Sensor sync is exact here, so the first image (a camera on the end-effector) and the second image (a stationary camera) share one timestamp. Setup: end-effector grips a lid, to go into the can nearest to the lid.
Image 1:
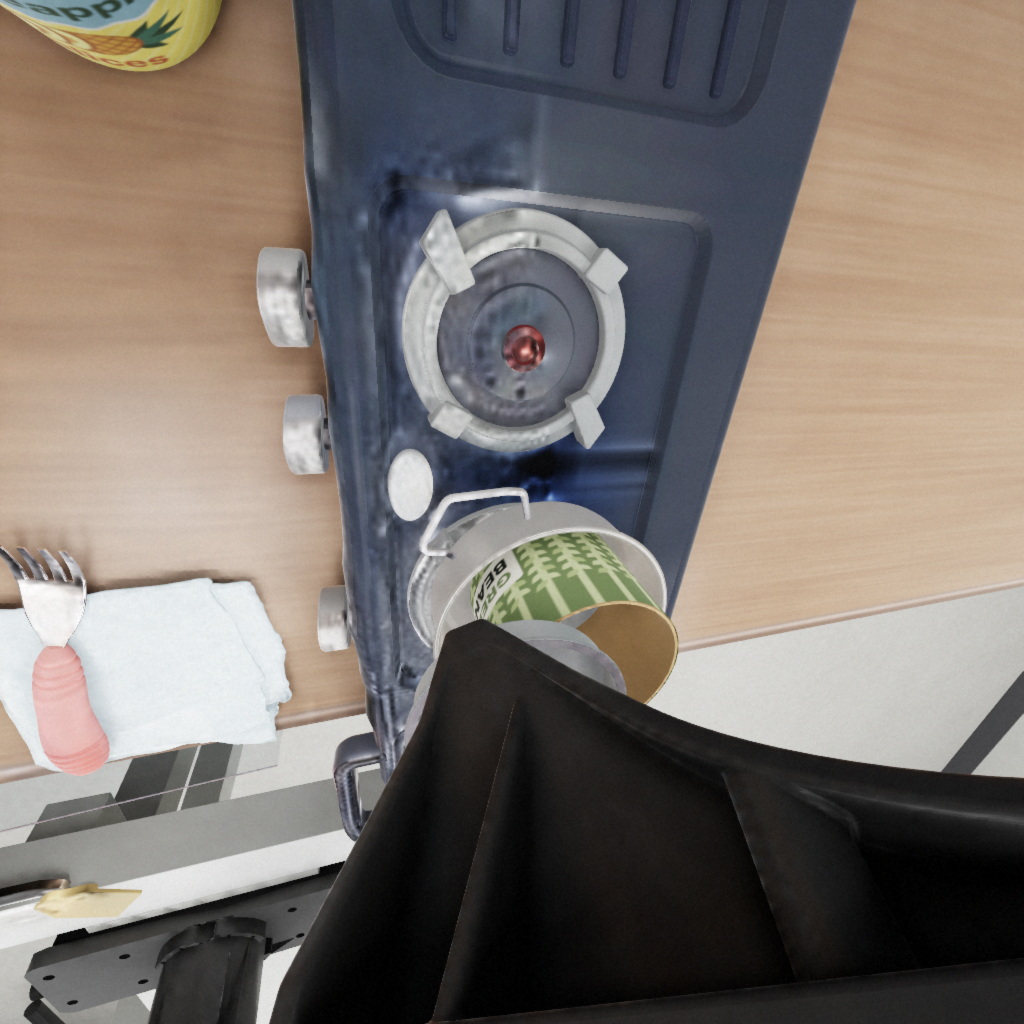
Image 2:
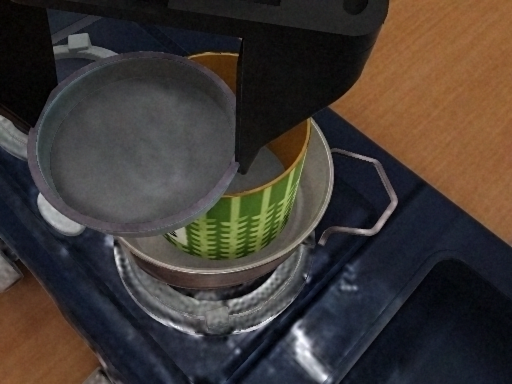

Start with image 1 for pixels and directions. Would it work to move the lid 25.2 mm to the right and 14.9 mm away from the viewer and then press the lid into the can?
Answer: No. Swing the lid's tail end 3.4° to the right, pivoting on its leading end. Then make that move, and guide it straight in.
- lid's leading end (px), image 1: x=512, y=694
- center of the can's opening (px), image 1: x=592, y=676
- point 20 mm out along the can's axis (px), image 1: x=621, y=729
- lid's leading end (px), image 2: x=144, y=151
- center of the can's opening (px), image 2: x=220, y=118
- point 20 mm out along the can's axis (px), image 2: x=220, y=77
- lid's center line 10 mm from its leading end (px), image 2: x=138, y=133
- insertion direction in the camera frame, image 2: [-0.07, 0.50, 0.86]
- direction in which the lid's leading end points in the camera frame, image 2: [-0.03, 0.46, 0.89]
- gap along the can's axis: 4.1 mm
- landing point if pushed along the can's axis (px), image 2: x=146, y=159
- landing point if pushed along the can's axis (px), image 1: x=509, y=683
